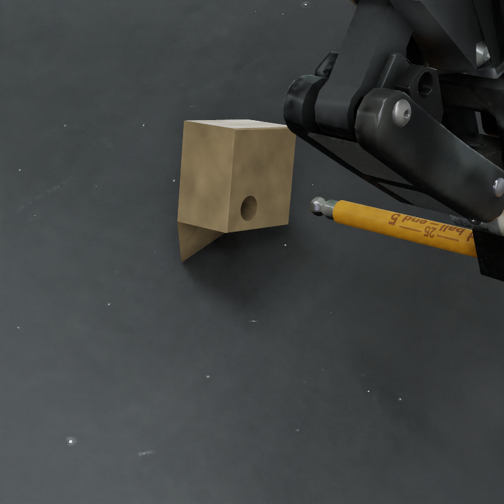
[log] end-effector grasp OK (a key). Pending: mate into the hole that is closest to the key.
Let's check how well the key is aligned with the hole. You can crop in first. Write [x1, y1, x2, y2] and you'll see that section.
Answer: [210, 100, 400, 290]
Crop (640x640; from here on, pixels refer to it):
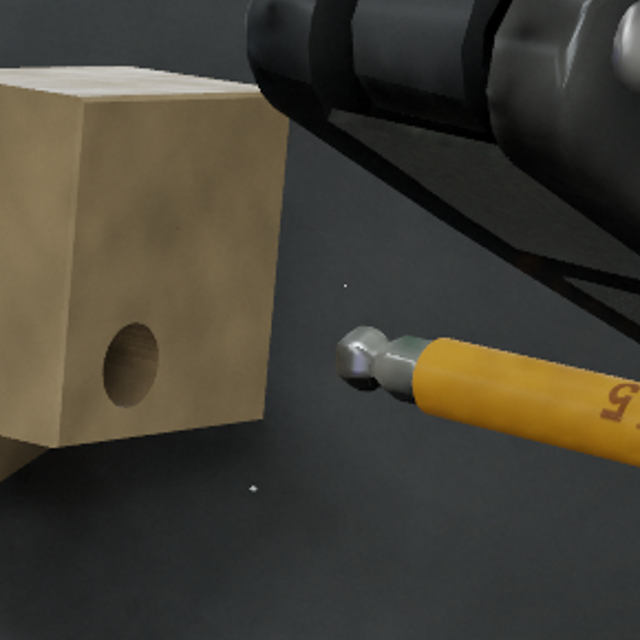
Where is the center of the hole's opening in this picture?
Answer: (130, 365)
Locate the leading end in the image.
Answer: (349, 355)
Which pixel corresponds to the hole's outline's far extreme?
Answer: (157, 370)
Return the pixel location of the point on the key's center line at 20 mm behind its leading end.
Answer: (502, 391)
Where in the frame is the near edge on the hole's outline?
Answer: (104, 360)
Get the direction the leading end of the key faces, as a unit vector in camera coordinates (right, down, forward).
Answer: [-0.71, -0.21, 0.68]
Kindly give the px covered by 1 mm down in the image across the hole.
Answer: 9.4
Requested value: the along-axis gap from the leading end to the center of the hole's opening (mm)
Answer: 31.1
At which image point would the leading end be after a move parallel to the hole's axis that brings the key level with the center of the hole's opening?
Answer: (115, 307)
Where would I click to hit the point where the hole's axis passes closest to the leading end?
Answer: (363, 415)
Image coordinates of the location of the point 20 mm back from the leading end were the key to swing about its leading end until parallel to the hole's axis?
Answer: (513, 388)
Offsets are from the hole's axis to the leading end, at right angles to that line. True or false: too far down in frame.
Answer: False
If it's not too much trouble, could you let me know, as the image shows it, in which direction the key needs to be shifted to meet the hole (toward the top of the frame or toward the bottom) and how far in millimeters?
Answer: Toward the bottom of the frame, 5.7 mm
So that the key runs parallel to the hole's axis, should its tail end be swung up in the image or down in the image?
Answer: up
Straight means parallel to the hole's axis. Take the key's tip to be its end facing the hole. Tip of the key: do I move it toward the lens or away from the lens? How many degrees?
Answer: Toward the lens, 5°
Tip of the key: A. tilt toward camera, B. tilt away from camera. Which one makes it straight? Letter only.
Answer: A
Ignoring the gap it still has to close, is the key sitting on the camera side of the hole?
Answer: Yes
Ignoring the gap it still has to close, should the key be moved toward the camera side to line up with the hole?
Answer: No
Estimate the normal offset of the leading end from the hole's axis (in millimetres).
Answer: 7.4
